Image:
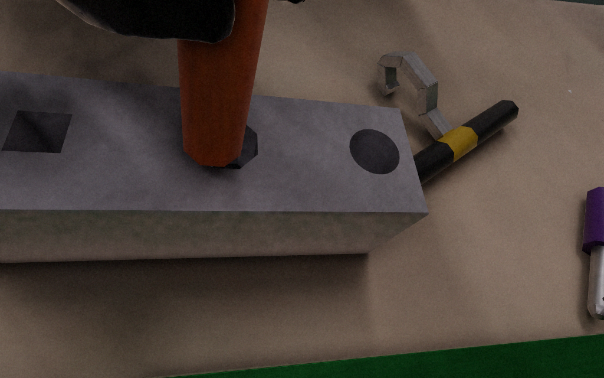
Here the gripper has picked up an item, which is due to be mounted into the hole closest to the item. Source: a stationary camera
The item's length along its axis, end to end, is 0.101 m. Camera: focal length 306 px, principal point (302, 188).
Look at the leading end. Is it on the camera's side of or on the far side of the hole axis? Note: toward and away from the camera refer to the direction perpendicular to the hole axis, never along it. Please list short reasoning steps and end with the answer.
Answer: Leading end at (213, 144), hole at (227, 142)
Gap along the axis ≈ 2.8 mm
Pushed straight in, it lands at (213, 150)
Its miss has a component of 8.1 px towards the camera
Scale that way ≈ 2.88 px/mm
Offset = 8.1 / 2.88 = 2.8 mm
Final answer: Camera's side

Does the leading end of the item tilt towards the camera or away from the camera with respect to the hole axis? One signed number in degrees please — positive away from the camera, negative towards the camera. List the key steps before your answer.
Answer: Leading end at (213, 144)
20 mm back along its center line: (216, 88)
If it were straight, that would be at (210, 93)
The difference has a component of 5.9 px away from the camera
At about 3.39 px/mm, that's 5.9 / 3.39 = 1.7 mm
Its rear end leans asin(1.7 / 20) = 5° that way, so its leading end points towards the camera
Final answer: -5

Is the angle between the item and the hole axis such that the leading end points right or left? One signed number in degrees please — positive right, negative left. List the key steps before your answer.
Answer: Leading end at (213, 144)
20 mm back along its center line: (216, 88)
If it were straight, that would be at (210, 93)
The difference has a component of 6.7 px right
At about 4.63 px/mm, that's 6.7 / 4.63 = 1.4 mm
Its rear end leans asin(1.4 / 20) = 4° that way, so its leading end points left
Final answer: -4

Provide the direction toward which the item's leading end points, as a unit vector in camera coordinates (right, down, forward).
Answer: [-0.27, 0.52, 0.81]

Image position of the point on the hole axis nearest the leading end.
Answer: (227, 136)
